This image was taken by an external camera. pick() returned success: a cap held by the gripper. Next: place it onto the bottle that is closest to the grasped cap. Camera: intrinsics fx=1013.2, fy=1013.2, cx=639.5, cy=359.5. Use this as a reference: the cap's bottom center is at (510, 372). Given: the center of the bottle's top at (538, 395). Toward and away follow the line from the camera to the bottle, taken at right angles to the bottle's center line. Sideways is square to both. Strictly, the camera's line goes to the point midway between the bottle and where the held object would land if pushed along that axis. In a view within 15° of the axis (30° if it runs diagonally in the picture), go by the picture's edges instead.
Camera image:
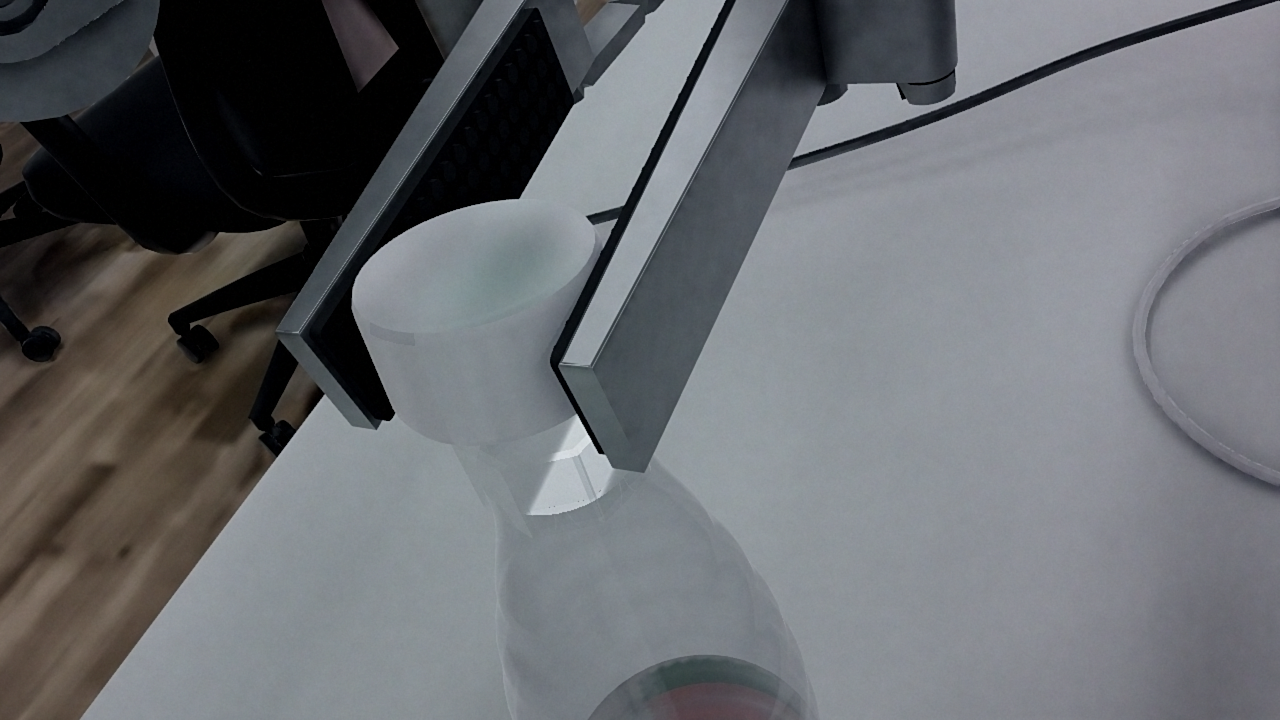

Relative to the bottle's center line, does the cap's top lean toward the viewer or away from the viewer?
Away
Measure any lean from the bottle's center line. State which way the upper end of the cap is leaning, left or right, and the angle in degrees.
Right, 4.8 degrees
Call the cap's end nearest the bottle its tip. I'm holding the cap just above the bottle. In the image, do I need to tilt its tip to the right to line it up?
Yes
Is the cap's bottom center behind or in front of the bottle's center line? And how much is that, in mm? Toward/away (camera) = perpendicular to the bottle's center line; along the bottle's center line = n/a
In front, 0.2 mm
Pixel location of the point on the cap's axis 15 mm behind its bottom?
(480, 282)
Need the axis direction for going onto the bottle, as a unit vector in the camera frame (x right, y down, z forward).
[0.23, 0.70, 0.67]
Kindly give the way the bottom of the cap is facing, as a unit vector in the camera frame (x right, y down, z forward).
[0.19, 0.79, 0.58]
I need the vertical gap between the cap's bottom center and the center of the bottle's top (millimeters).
6.4 mm
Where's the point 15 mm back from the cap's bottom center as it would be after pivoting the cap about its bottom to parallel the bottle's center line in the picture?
(474, 291)
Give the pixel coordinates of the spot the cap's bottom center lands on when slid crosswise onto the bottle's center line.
(525, 364)
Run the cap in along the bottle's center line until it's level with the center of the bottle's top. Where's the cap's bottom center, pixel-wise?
(524, 403)
